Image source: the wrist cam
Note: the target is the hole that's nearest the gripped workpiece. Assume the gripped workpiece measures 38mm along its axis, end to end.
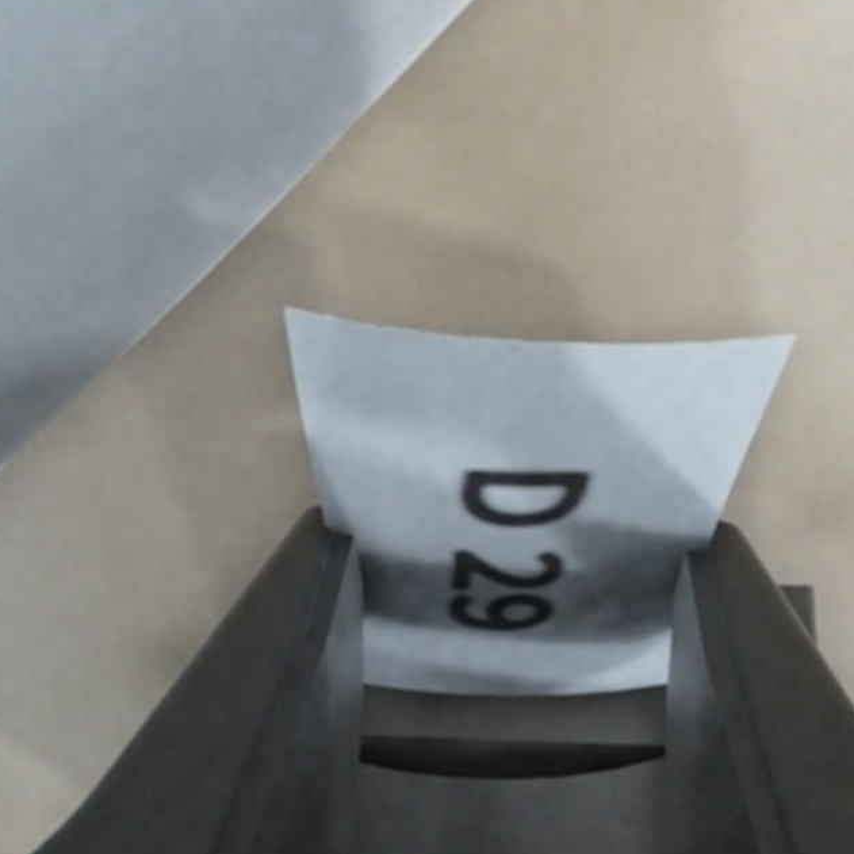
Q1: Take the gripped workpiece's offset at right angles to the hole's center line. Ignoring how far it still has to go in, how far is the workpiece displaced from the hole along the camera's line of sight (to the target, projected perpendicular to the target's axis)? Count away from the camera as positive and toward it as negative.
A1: +3.5 mm

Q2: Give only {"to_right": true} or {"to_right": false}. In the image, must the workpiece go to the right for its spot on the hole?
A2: {"to_right": false}

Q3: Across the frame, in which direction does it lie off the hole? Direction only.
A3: right

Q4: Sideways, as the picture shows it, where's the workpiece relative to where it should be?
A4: Too far right

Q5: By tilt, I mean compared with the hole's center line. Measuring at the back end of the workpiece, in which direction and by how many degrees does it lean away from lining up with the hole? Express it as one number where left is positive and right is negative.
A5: -4°

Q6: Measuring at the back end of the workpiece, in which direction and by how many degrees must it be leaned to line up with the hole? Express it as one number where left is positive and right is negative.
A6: +4°

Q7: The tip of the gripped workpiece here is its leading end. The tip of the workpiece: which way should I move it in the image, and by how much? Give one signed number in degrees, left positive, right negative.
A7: -4°
